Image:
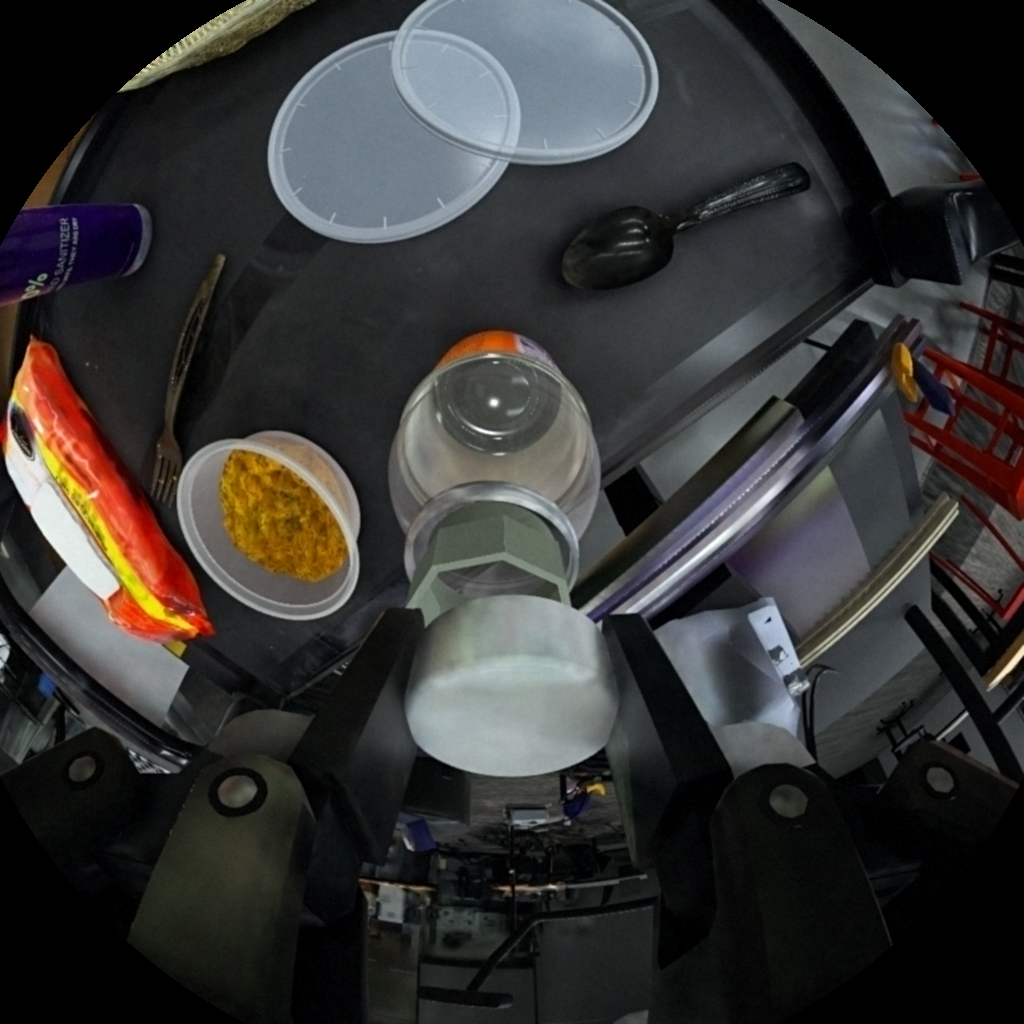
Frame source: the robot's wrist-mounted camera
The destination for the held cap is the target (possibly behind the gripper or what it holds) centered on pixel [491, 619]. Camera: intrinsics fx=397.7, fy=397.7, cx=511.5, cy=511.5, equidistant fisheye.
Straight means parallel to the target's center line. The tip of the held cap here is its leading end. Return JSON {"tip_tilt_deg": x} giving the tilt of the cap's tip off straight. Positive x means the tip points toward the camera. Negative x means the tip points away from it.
{"tip_tilt_deg": -5.0}

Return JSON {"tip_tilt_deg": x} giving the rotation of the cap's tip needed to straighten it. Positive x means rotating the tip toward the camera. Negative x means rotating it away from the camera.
{"tip_tilt_deg": 5.0}

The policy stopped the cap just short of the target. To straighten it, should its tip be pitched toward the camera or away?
Its tip should be pitched toward the camera.

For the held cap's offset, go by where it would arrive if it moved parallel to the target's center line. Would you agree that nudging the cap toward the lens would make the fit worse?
No

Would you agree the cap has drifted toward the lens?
No

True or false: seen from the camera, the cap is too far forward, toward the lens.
False

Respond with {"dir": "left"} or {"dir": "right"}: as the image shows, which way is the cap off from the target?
{"dir": "right"}

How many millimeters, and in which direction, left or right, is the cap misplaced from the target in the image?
3.5 mm, right
